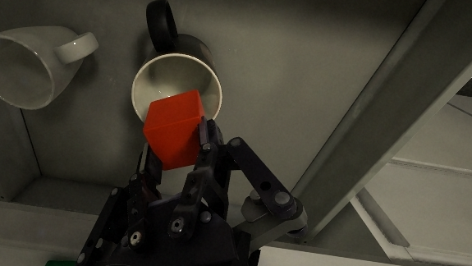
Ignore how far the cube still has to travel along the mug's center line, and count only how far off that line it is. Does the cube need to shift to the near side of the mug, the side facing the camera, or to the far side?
near
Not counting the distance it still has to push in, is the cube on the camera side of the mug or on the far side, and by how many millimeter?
On the far side, 16.3 mm.
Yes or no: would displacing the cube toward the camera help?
Yes
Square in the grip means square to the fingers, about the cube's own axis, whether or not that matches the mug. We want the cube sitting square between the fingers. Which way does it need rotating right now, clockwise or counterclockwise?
It needs rotating counterclockwise, by 14°.
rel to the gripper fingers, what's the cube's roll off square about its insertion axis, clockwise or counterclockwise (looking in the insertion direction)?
clockwise
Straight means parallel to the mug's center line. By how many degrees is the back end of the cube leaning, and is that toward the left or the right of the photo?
2°, toward the right.
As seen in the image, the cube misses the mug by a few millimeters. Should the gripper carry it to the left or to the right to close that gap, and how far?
To the left, 6.8 mm
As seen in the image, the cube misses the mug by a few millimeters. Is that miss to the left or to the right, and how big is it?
To the right, 6.8 mm
